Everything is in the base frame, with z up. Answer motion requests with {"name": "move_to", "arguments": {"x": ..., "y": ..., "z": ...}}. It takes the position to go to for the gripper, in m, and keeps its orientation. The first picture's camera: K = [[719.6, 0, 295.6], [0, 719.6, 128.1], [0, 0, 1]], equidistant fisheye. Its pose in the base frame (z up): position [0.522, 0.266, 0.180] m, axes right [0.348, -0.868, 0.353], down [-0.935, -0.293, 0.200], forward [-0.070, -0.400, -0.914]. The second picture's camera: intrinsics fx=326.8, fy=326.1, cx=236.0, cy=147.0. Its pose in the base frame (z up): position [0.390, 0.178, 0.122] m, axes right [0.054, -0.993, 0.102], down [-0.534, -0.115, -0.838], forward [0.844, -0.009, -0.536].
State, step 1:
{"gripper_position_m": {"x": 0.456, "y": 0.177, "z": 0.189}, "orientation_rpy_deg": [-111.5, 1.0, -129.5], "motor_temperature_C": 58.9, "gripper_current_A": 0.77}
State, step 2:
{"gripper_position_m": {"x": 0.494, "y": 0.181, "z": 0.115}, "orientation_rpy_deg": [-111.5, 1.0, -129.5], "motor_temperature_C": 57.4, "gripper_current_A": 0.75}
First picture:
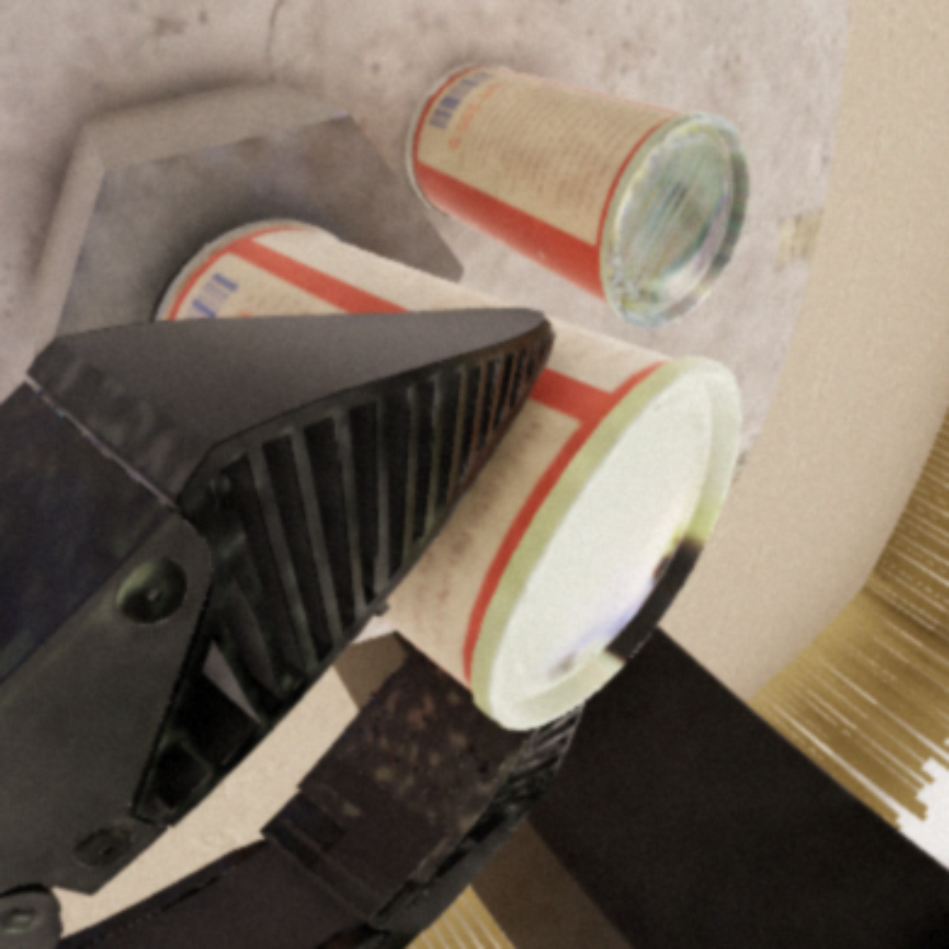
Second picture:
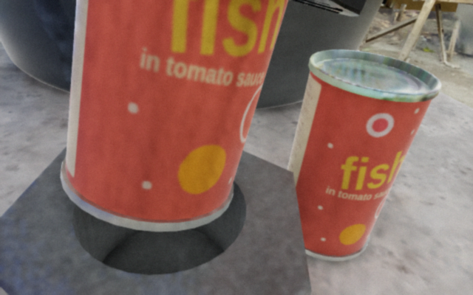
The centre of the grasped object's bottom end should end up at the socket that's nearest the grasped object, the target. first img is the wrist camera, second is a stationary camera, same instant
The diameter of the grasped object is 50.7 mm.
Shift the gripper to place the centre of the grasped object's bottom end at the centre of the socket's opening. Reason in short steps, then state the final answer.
Now at {"x": 0.494, "y": 0.181, "z": 0.115}
Move by {"x": -0.002, "y": -0.004, "z": -0.008}
x: 0.494 - 0.002 = 0.492
y: 0.181 - 0.004 = 0.177
z: 0.115 - 0.008 = 0.107
Answer: {"name": "move_to", "arguments": {"x": 0.492, "y": 0.177, "z": 0.107}}
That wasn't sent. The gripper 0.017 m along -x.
{"name": "move_to", "arguments": {"x": 0.477, "y": 0.181, "z": 0.115}}
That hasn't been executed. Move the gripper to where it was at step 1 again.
{"name": "move_to", "arguments": {"x": 0.456, "y": 0.177, "z": 0.189}}
